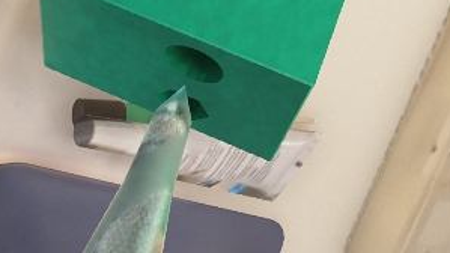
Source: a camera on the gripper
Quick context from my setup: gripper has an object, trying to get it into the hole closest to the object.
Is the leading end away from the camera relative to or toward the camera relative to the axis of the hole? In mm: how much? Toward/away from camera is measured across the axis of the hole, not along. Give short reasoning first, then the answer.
Leading end at (185, 84), hole at (193, 64)
Gap along the axis ≈ 7.9 mm
Pushed straight in, it lands at (198, 55)
Its miss has a component of 10.8 px toward the camera
Scale that way ≈ 2.01 px/mm
Offset = 10.8 / 2.01 = 5.4 mm
So: 5.4 mm toward
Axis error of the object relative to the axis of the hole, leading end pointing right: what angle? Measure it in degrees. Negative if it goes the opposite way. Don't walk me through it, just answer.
-4
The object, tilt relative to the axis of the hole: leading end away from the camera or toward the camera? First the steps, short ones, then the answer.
If it were straight, the object would be seen about 65° from end-on
It's seen about 54° from end-on
Its tail end leans 65 - 54 = 11° toward the camera, so its leading end points away from the camera
So: away
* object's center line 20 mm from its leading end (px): (157, 161)
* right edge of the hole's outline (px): (223, 78)
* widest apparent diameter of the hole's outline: 65 px
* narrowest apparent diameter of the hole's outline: 29 px
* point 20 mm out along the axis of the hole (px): (158, 140)
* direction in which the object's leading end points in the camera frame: [0.26, -0.69, 0.68]
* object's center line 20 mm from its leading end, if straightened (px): (148, 165)
